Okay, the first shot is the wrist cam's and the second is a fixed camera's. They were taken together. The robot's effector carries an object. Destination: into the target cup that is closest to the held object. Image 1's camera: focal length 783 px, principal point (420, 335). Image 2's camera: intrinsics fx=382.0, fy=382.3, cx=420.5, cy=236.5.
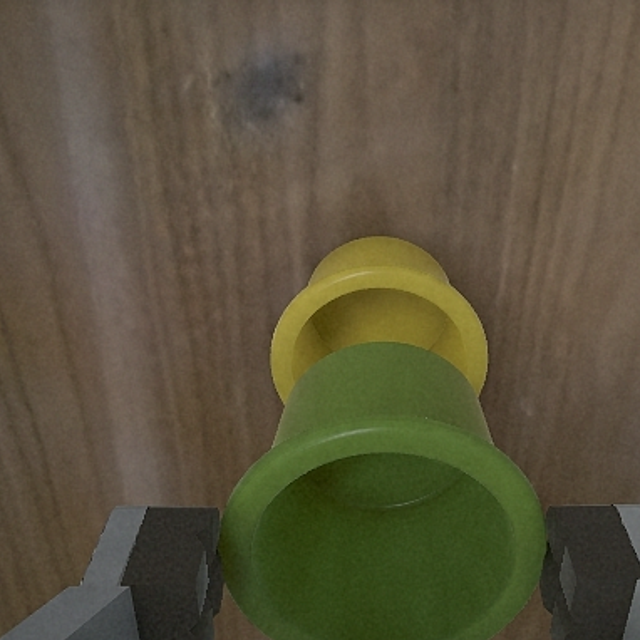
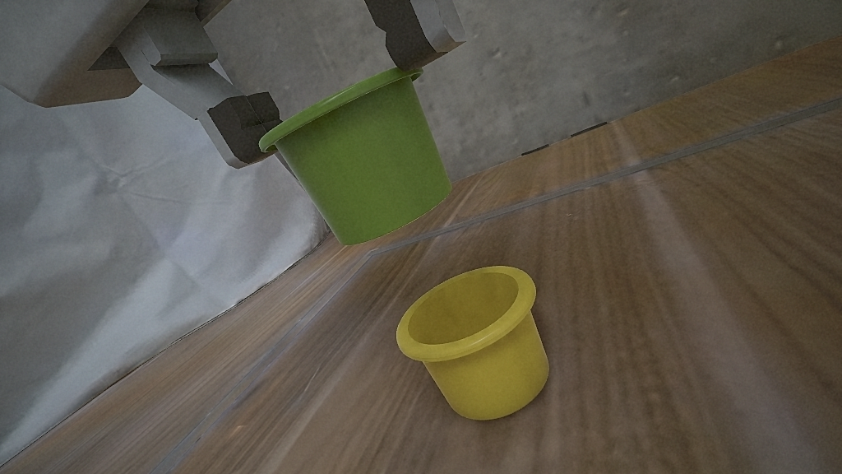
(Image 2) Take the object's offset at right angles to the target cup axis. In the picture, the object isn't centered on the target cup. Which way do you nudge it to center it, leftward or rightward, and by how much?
Rightward, 6.4 mm
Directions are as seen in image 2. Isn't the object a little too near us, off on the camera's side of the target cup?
Yes
